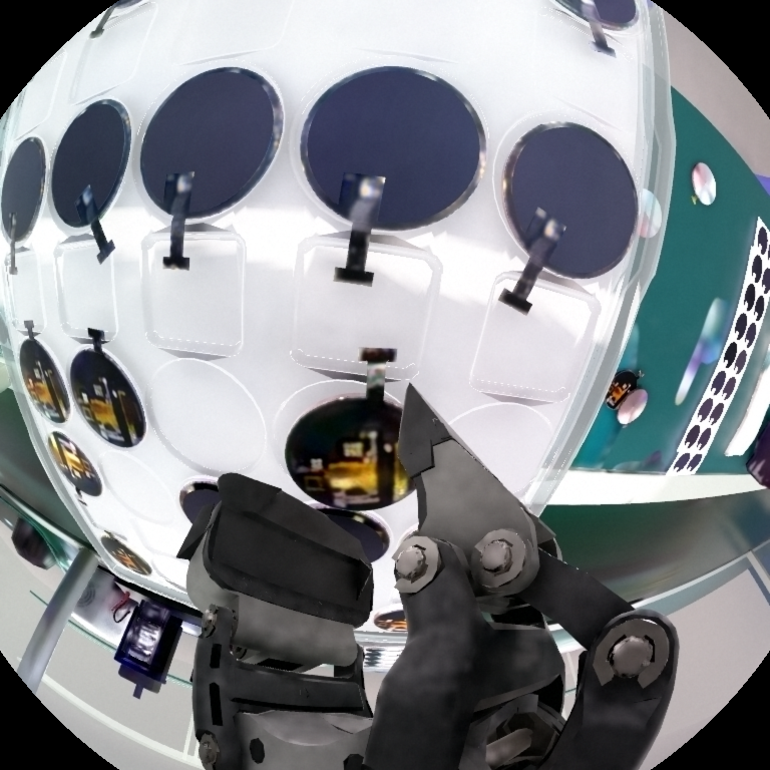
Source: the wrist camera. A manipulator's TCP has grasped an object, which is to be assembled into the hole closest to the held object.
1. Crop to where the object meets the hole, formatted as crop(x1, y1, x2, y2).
crop(230, 270, 590, 630)
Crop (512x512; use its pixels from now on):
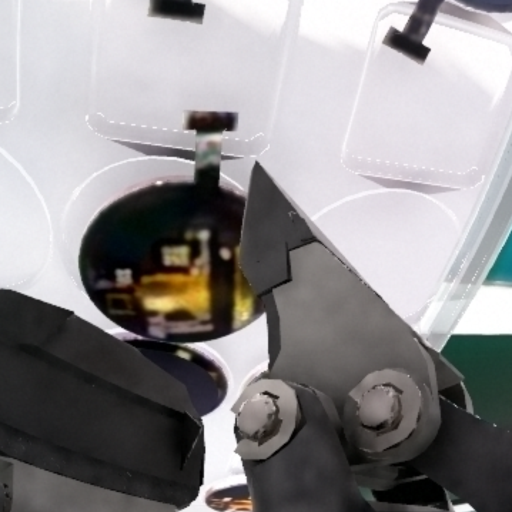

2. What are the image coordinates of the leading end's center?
(183, 265)

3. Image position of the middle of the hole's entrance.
(163, 256)

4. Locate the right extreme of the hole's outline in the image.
(269, 269)

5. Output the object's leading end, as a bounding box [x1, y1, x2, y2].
[80, 173, 285, 335]

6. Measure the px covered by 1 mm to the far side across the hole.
3.4

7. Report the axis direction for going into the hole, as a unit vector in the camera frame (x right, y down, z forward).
[0.00, -0.46, 0.89]

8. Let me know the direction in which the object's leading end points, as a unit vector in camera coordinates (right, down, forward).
[-0.07, -0.44, 0.89]

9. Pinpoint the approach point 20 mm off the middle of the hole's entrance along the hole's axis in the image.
(153, 320)

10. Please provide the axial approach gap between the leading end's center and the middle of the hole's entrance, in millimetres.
3.2 mm

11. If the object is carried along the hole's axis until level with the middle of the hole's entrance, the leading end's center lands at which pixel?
(184, 256)

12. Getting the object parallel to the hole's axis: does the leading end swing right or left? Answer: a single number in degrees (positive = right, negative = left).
4

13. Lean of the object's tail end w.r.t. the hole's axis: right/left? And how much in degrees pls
right, 4°

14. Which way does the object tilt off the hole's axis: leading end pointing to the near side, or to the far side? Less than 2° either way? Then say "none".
none

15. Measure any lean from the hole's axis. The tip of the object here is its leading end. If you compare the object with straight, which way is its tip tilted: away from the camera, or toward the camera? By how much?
Away from the camera, 2 degrees
